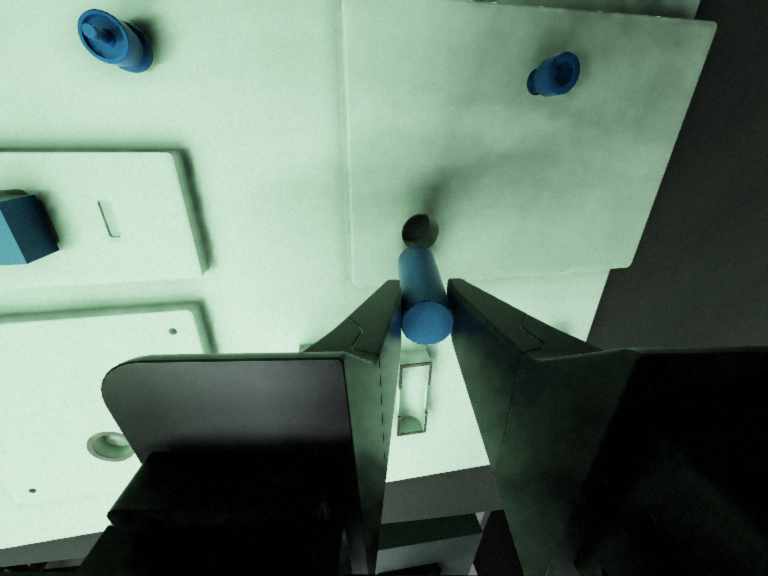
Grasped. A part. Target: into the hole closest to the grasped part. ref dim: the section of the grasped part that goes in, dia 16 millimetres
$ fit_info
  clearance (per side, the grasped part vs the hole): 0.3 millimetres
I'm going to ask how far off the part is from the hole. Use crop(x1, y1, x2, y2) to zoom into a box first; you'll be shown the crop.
crop(360, 170, 530, 340)
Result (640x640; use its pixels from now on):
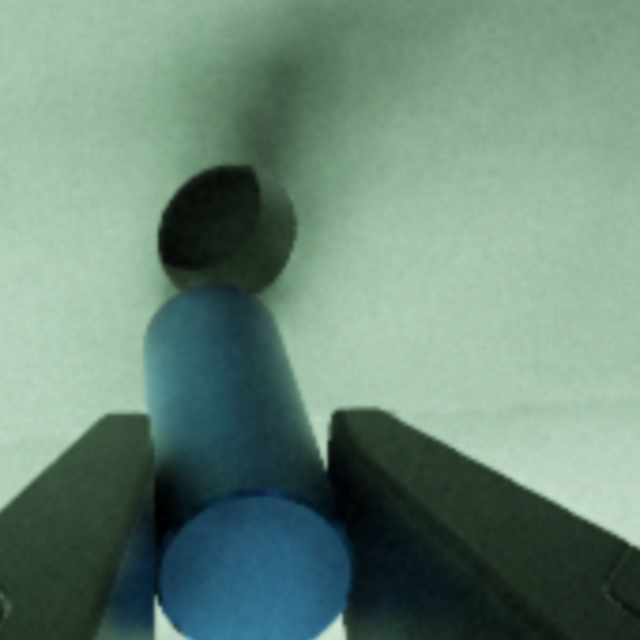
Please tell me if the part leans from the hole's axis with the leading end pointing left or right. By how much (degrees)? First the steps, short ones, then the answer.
Leading end at (211, 348)
30 mm back along its center line: (233, 466)
If it were straight, that would be at (298, 462)
The difference has a component of 62.6 px left
At about 10.31 px/mm, that's 62.6 / 10.31 = 6.1 mm
Its tail end leans asin(6.1 / 30) = 12° that way, so its leading end points right
Final answer: 12° right
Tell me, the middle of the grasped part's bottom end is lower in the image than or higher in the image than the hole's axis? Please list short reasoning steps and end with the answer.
Leading end at (211, 348), hole at (228, 236)
Gap along the axis ≈ 8.1 mm
Pushed straight in, it lands at (193, 325)
Its miss has a component of 87.5 px toward the bottom of the picture
Scale that way ≈ 8.02 px/mm
Offset = 87.5 / 8.02 = 10.9 mm
Final answer: Lower
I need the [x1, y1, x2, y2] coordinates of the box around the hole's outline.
[159, 164, 296, 303]
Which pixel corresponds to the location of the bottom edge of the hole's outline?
(224, 304)
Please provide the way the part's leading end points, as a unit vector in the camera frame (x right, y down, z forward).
[0.02, -0.44, 0.90]
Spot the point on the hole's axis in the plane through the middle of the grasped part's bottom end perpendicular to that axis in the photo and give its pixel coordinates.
(248, 255)
